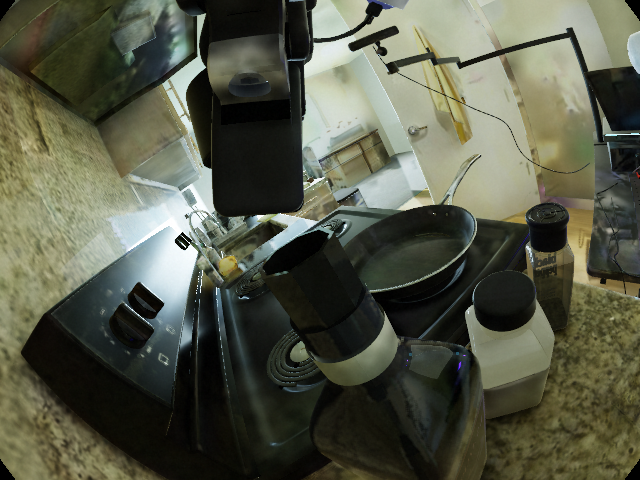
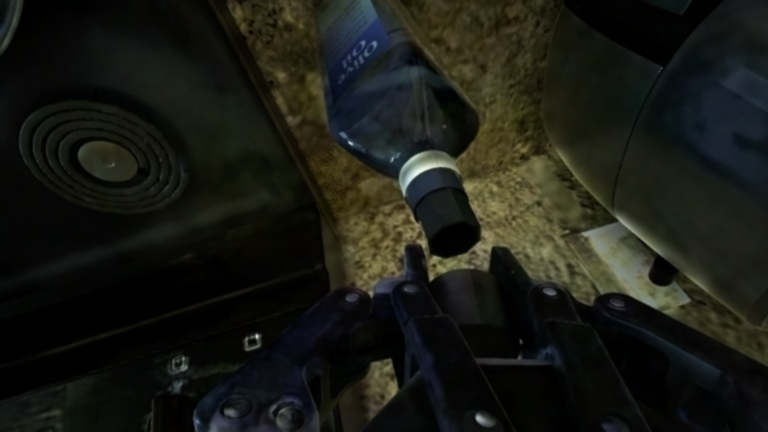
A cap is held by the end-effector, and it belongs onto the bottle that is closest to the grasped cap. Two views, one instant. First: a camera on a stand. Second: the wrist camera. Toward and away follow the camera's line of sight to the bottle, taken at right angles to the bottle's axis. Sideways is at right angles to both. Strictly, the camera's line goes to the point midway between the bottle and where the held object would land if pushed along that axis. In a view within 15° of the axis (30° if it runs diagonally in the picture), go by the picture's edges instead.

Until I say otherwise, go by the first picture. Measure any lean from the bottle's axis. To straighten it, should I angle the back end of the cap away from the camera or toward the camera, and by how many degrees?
Toward the camera, 12.0 degrees
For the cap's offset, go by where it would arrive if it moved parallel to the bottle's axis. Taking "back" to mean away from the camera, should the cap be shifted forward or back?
forward
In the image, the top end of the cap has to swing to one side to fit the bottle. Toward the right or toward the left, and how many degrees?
Toward the left, 10.9°
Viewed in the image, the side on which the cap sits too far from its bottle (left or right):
Right
